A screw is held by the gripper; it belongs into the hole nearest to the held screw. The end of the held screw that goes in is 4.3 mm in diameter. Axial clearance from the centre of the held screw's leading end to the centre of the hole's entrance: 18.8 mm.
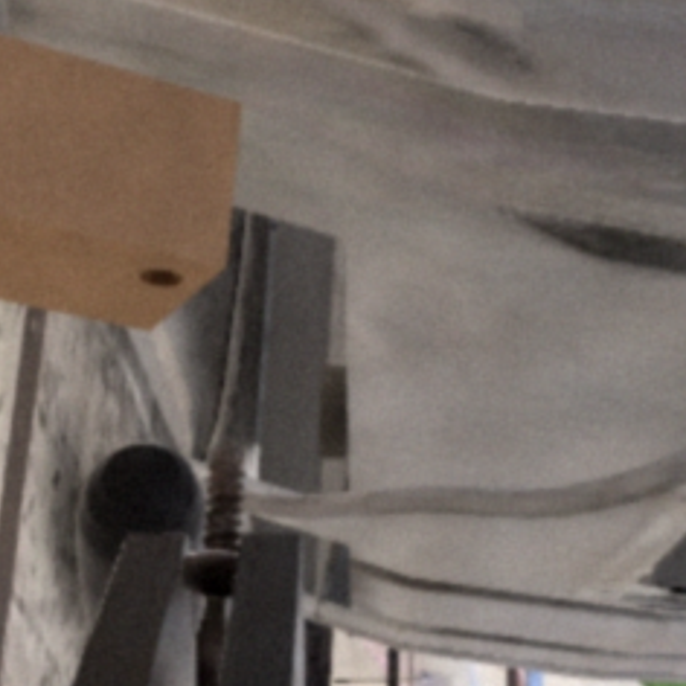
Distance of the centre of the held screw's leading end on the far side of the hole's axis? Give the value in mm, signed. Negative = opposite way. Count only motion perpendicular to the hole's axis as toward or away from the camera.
1.3
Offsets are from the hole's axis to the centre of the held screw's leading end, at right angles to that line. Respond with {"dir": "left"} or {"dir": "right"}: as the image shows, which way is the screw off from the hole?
{"dir": "right"}
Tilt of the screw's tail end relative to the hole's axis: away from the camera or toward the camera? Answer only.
Toward
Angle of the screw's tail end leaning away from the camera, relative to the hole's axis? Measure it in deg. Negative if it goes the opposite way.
-8
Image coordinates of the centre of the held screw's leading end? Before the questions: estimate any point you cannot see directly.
(228, 442)
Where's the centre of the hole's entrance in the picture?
(160, 278)
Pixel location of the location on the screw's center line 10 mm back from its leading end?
(221, 528)
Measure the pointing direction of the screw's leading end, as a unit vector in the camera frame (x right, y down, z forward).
[0.02, -0.80, 0.60]
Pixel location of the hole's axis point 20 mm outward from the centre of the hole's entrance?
(141, 443)
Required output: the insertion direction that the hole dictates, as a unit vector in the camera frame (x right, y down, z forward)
[0.04, -0.87, 0.48]
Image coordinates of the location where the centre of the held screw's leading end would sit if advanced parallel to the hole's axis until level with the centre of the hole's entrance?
(242, 289)
